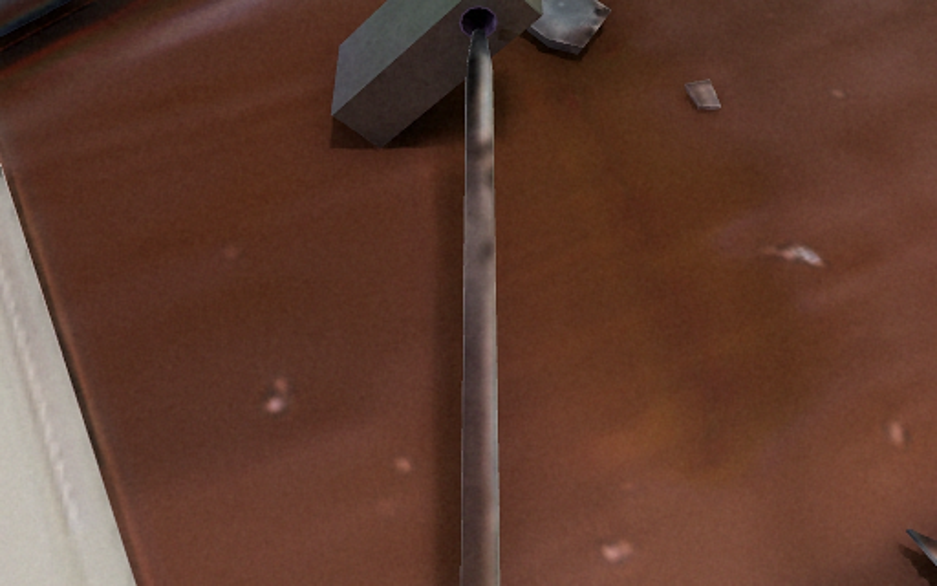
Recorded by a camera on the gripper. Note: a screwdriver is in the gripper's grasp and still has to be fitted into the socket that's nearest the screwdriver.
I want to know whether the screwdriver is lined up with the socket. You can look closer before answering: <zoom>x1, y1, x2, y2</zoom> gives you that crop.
<zoom>400, 0, 590, 190</zoom>
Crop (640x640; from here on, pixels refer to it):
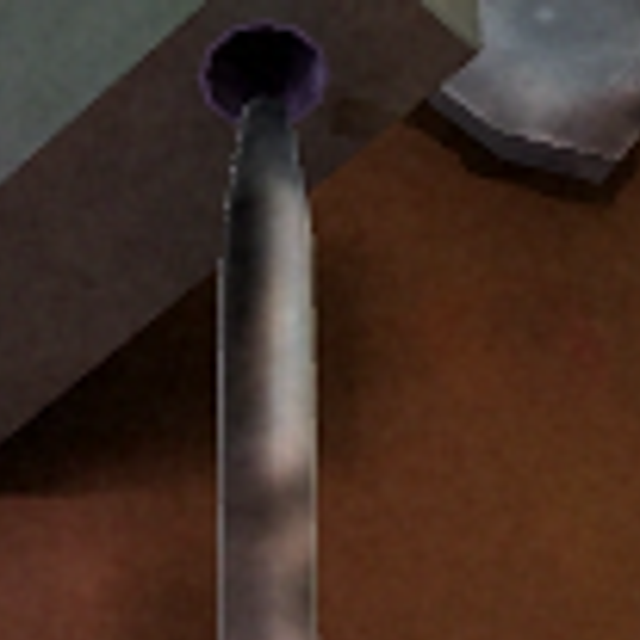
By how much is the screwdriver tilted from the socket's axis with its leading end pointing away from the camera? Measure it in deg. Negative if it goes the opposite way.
-5
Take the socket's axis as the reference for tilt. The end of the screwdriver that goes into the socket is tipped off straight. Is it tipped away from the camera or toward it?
toward
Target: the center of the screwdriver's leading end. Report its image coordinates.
(265, 112)
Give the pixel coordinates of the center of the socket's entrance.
(263, 76)
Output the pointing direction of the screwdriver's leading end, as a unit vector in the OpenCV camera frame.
[-0.02, -0.84, 0.55]
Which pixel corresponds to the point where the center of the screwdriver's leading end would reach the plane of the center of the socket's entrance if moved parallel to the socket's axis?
(264, 80)
